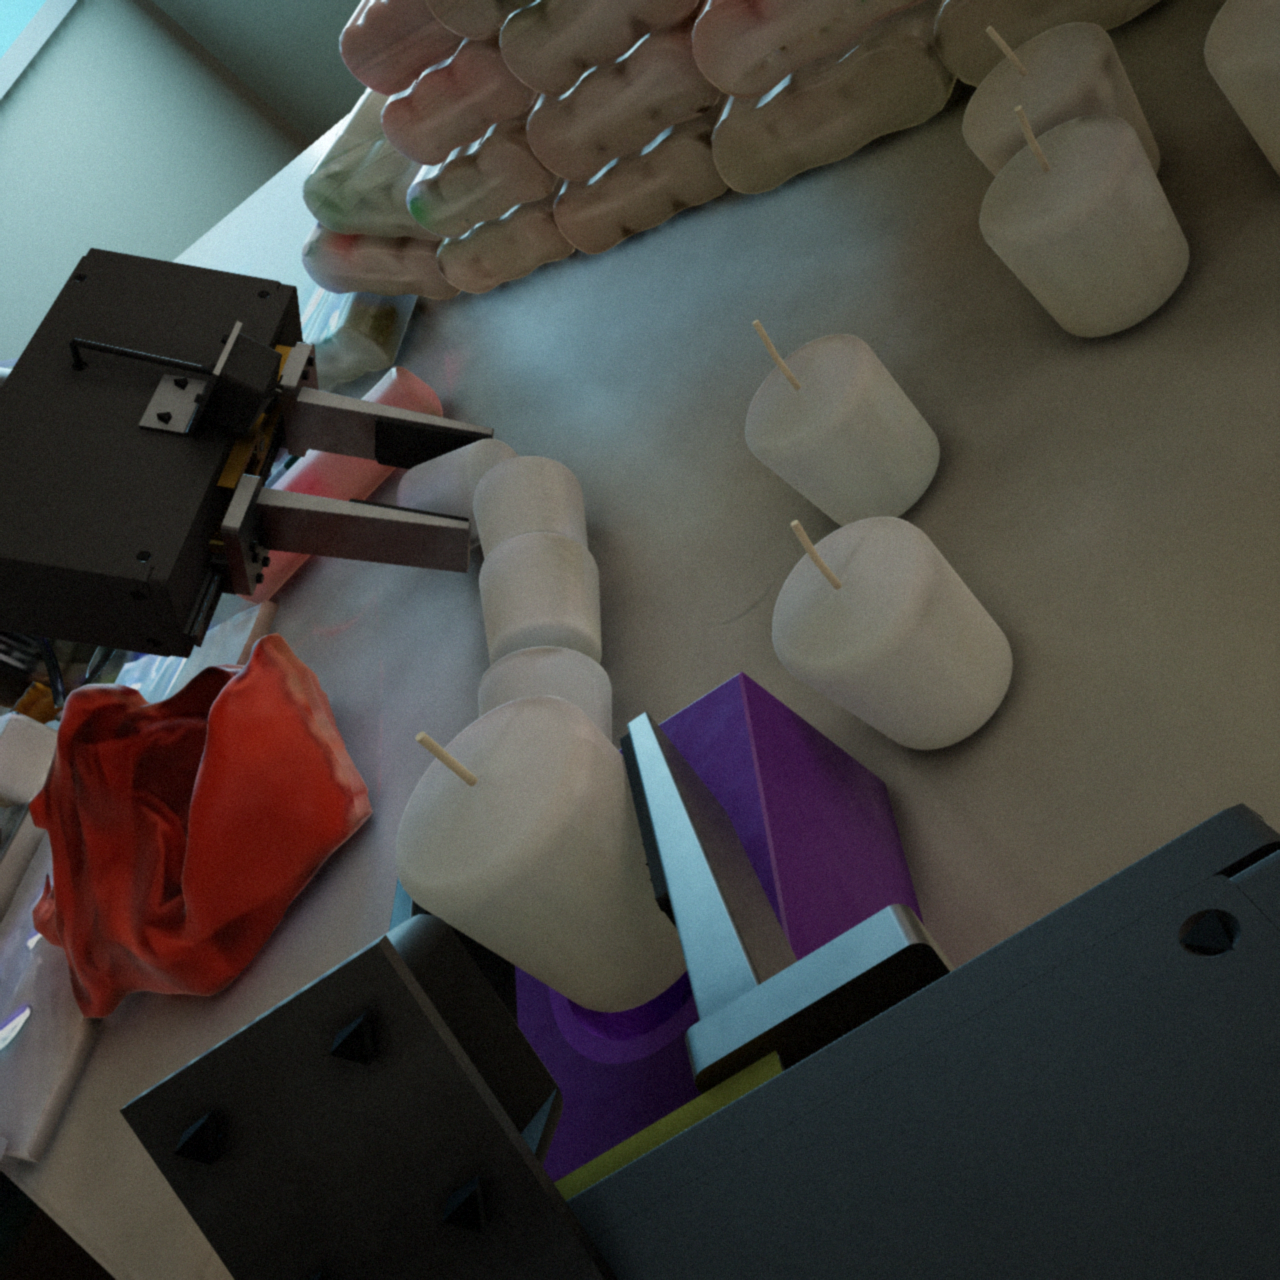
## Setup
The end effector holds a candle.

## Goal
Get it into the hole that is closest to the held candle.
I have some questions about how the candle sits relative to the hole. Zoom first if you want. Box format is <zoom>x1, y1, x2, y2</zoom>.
<zoom>260, 640, 900, 1280</zoom>
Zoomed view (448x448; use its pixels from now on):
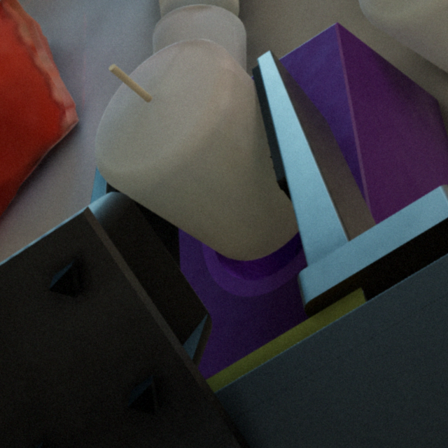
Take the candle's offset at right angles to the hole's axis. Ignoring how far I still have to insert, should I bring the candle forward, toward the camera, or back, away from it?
I should bring it back.
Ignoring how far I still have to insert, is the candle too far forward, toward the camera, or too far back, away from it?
It's too far forward.
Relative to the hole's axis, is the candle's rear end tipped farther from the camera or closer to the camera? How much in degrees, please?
closer, 1°
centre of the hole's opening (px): [266, 204]
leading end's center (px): [266, 198]
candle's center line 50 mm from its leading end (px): [132, 85]
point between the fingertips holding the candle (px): [213, 144]
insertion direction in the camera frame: [0.67, 0.50, 0.56]
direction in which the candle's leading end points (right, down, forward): [0.58, 0.61, 0.54]
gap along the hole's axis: 6 mm
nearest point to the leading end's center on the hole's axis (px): [249, 195]
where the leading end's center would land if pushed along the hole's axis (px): [283, 207]
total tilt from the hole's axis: 9°
